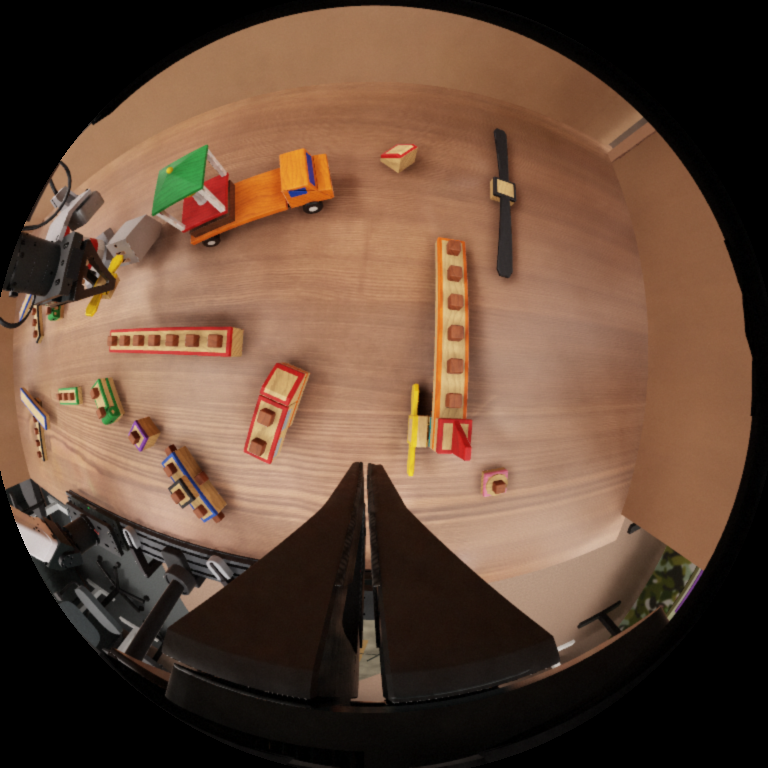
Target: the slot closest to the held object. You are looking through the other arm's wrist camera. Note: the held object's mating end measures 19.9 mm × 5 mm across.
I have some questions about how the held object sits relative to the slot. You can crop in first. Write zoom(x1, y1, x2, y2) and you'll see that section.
zoom(70, 220, 170, 320)
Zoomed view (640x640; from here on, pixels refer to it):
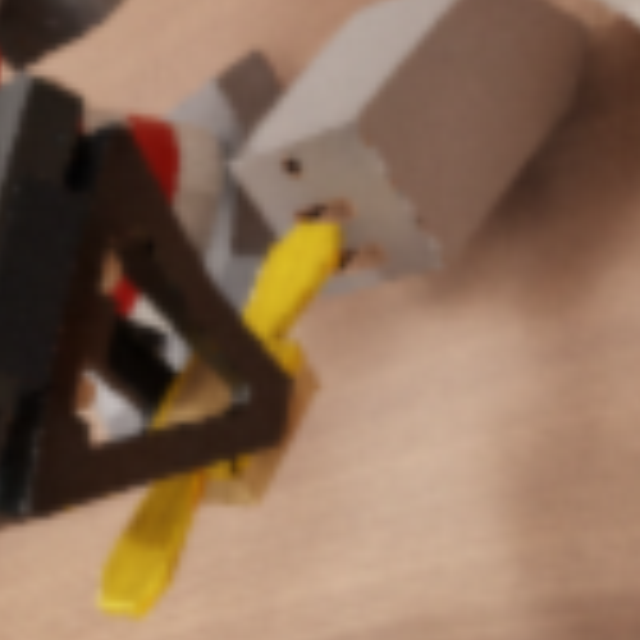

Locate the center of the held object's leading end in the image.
[323, 227]

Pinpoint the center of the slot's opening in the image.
[324, 214]

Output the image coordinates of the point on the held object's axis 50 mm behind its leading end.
[215, 415]

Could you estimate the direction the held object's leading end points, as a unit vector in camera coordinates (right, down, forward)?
[0.02, -0.94, 0.34]

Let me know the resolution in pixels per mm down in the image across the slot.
3.9

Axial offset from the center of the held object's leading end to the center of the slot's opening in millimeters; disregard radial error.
3 mm

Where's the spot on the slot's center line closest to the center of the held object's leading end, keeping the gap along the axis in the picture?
[317, 223]

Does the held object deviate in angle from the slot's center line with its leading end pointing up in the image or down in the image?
up

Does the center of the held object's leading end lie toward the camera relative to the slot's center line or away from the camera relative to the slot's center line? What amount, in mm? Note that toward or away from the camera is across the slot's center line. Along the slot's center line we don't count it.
Hard to tell from this view: somewhere between 3 mm toward and 9 mm away. I'd look again from closer, or from another side.

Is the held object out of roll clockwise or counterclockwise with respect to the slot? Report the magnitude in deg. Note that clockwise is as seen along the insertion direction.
Can't tell exactly from this view: probably between 40° clockwise and 8° clockwise. I'd look again from closer, or from another side.

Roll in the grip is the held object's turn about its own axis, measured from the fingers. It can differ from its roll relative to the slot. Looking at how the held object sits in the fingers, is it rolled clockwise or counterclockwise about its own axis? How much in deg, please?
Hard to tell from this view: somewhere between 37° clockwise and 6° clockwise. I'd look again from closer, or from another side.
